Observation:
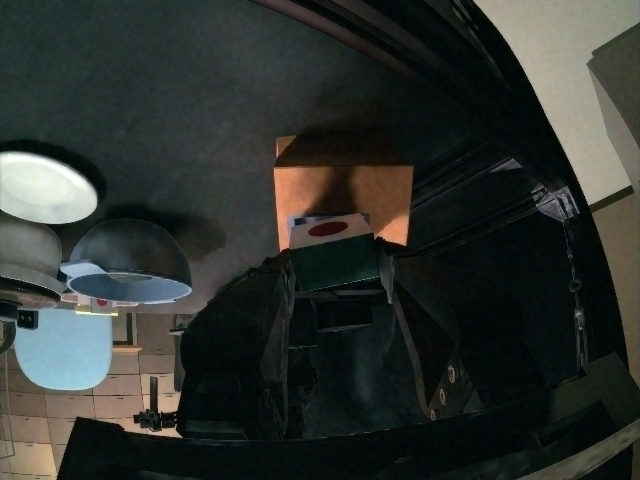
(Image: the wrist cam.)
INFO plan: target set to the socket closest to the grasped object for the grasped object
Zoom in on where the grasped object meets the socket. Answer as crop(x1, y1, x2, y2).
crop(260, 180, 390, 310)
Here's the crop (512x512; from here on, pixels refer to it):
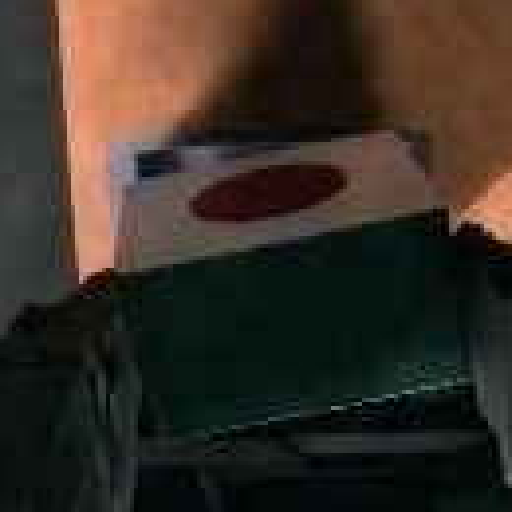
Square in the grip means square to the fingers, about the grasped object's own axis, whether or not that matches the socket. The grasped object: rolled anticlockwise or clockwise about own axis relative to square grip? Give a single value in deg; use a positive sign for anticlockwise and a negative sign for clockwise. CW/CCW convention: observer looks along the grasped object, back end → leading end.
7.1
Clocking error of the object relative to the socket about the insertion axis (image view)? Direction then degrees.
CCW 10.1 deg
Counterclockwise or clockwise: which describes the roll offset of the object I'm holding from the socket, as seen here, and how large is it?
Counterclockwise, 10.1°.
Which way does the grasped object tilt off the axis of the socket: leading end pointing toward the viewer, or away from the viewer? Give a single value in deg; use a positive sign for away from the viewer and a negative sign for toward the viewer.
9.1
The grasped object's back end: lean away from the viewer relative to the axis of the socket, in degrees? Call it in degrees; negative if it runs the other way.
-9.1
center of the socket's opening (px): (271, 218)
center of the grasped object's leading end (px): (273, 227)
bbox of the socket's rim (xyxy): [129, 138, 409, 295]
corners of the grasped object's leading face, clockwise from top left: (123, 183), (392, 127), (416, 269), (157, 323)
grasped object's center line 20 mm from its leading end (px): (285, 279)
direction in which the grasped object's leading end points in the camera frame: [-0.04, -0.31, 0.95]
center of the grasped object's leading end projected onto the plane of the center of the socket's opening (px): (271, 218)
